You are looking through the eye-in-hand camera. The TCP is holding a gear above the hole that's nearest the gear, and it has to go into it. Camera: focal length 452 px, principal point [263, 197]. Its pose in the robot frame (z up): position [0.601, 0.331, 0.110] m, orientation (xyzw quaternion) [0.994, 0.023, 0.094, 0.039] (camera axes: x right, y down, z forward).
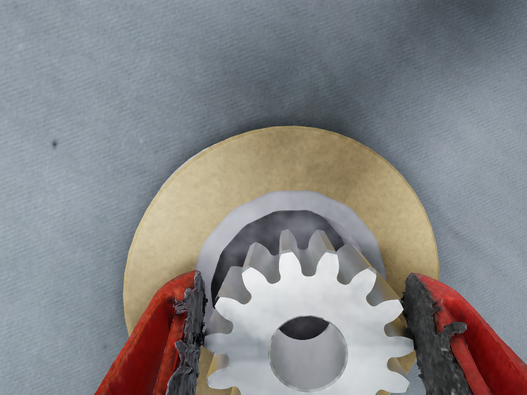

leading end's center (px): [302, 310]
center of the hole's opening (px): [292, 289]
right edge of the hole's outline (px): [368, 285]
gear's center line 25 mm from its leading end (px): [307, 353]
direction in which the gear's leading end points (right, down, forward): [0.04, -0.09, 1.00]
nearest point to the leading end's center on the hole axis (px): [297, 296]
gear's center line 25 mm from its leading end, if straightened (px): [335, 351]

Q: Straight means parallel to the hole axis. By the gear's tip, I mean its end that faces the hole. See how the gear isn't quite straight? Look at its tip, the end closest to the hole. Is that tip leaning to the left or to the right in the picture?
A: Right

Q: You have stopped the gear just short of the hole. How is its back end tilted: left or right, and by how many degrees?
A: Left, 13°

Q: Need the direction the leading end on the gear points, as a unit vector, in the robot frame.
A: [0.22, 0.02, -0.97]

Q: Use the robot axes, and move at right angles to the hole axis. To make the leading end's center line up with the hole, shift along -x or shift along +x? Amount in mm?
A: -x, 1 mm

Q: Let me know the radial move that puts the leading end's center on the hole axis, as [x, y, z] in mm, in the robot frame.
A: [-1.4, 3.8, 0.0]

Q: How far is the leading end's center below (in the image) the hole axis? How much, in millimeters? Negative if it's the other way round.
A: 4

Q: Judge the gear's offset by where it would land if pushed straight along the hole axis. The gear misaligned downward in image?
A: Yes

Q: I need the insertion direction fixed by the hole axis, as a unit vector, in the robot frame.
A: [0.00, 0.00, -1.00]
